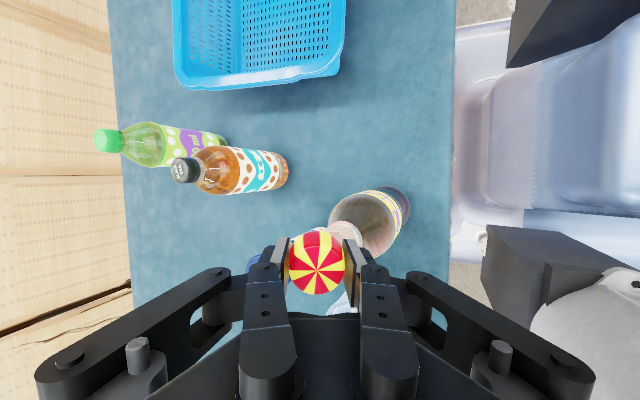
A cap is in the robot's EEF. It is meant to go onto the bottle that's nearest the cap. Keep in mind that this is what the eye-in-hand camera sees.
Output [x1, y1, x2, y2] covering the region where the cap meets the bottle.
[270, 200, 380, 310]
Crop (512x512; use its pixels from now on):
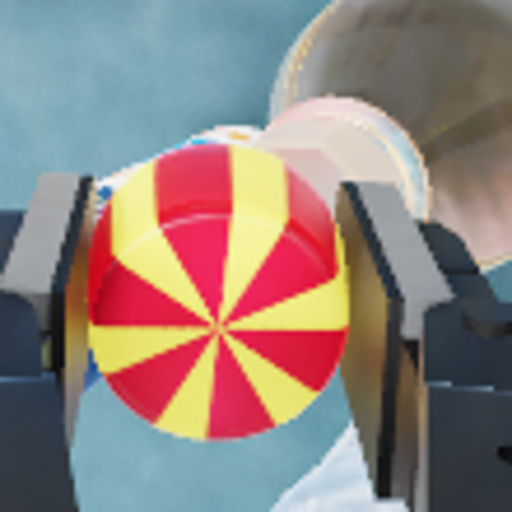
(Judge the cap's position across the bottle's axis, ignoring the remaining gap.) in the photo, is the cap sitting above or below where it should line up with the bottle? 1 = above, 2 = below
1
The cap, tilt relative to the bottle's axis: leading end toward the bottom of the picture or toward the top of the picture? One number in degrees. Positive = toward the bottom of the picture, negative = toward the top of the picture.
-6
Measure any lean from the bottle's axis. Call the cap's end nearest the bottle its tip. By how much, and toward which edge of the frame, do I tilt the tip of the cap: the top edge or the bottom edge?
6° toward the bottom edge
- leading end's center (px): (216, 262)
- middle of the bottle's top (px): (294, 220)
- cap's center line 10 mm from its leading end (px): (217, 297)
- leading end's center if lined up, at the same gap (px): (215, 279)
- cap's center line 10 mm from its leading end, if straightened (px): (181, 286)
